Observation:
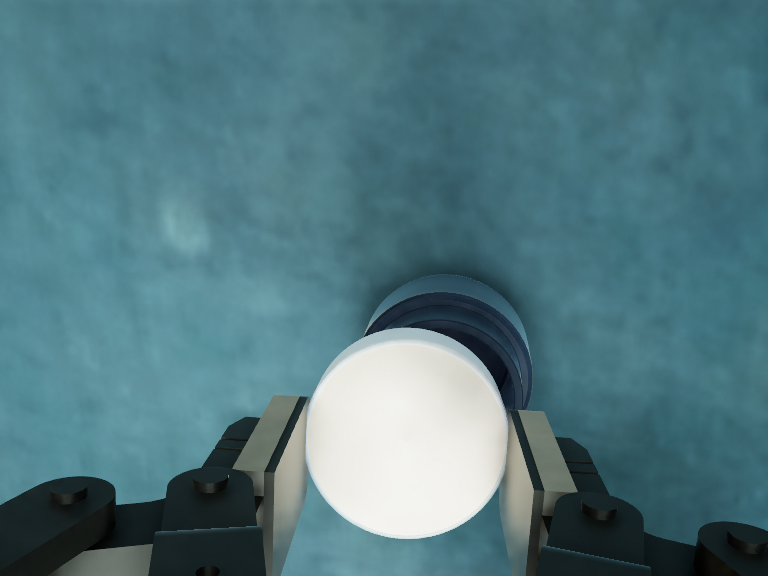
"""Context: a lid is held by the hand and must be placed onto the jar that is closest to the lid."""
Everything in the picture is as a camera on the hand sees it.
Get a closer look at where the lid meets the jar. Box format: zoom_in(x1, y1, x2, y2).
zoom_in(160, 160, 560, 560)
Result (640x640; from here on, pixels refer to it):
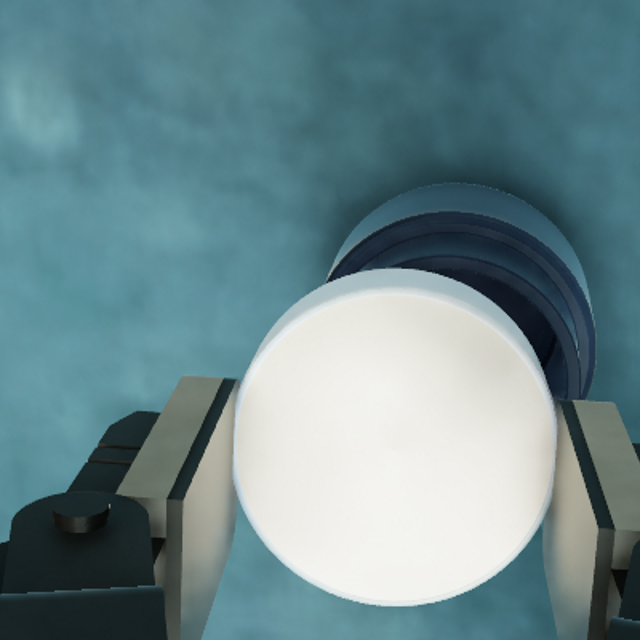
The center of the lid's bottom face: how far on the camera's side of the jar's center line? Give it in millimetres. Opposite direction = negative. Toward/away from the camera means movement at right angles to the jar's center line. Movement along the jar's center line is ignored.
-2
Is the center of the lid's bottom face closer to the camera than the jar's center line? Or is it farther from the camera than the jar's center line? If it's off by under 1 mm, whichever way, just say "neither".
farther
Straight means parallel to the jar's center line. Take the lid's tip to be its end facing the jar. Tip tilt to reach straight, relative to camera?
7.6° toward the camera.
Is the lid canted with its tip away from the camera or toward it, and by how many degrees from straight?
Tip away from the camera, 7.6°
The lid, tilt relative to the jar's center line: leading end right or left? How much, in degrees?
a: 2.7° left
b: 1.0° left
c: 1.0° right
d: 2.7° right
a
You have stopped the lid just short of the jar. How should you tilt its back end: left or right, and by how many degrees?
Left, 2.7°
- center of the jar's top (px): (447, 381)
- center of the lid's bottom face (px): (395, 420)
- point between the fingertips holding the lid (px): (392, 481)
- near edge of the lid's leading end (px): (418, 269)
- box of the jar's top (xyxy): [318, 255, 581, 501]
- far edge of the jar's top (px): (428, 499)
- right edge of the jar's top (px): (580, 404)
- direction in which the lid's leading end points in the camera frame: [0.05, -0.14, 0.99]
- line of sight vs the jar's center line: 22.9°
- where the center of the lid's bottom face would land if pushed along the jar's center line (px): (402, 387)
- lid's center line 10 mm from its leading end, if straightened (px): (388, 454)
